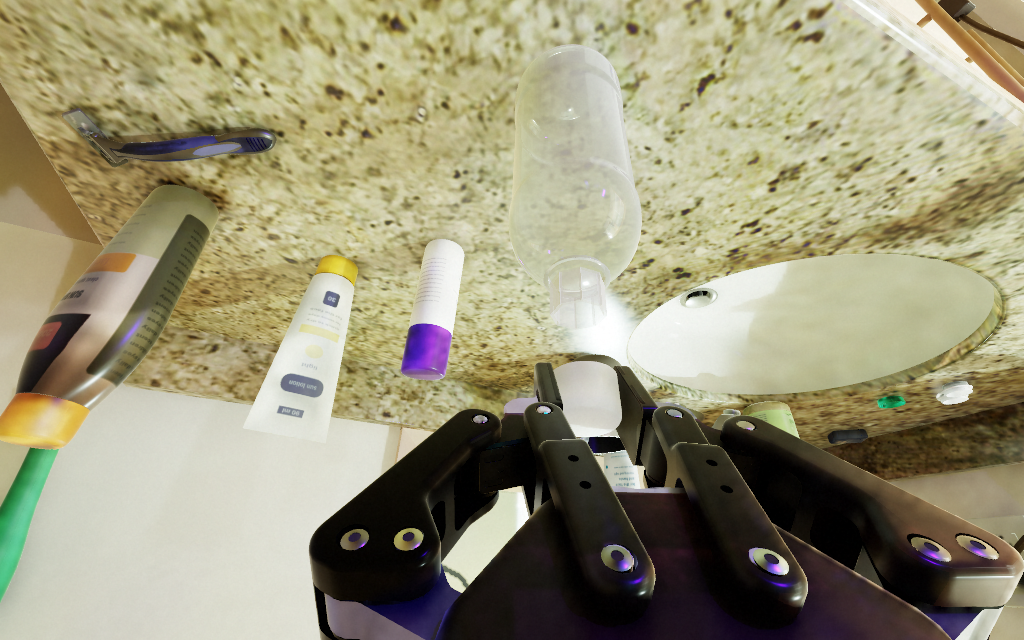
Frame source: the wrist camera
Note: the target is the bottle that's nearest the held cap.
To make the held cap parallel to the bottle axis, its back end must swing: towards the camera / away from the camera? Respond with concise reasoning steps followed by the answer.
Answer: Leading end at (582, 379)
10 mm back along its center line: (584, 401)
If it were straight, that would be at (583, 403)
The difference has a component of 1.1 px towards the camera
At about 0.91 px/mm, that's 1.1 / 0.91 = 1.2 mm
Its back end leans asin(1.2 / 10) = 7° that way, so its leading end points away from the camera
Answer: Away
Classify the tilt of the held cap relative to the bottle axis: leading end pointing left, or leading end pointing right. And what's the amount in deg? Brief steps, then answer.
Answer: Leading end at (582, 379)
10 mm back along its center line: (584, 401)
If it were straight, that would be at (583, 403)
The difference has a component of 0.6 px right
At about 2.6 px/mm, that's 0.6 / 2.6 = 0.2 mm
Its back end leans asin(0.2 / 10) = 1° that way, so its leading end points left
Answer: Left, 1°
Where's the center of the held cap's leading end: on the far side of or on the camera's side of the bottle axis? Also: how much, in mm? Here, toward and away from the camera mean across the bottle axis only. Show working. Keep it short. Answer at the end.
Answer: Leading end at (582, 379), bottle at (578, 315)
Gap along the axis ≈ 21.2 mm
Pushed straight on, it lands at (579, 333)
Its miss has a component of 18.1 px away from the camera
Scale that way ≈ 1.23 px/mm
Offset = 18.1 / 1.23 = 14.7 mm
Answer: Far side, 14.7 mm
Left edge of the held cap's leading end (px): (547, 381)
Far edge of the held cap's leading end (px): (583, 396)
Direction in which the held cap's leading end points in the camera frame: [0.03, -0.78, 0.62]
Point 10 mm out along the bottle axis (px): (580, 337)
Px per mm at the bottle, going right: 2.5
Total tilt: 7°
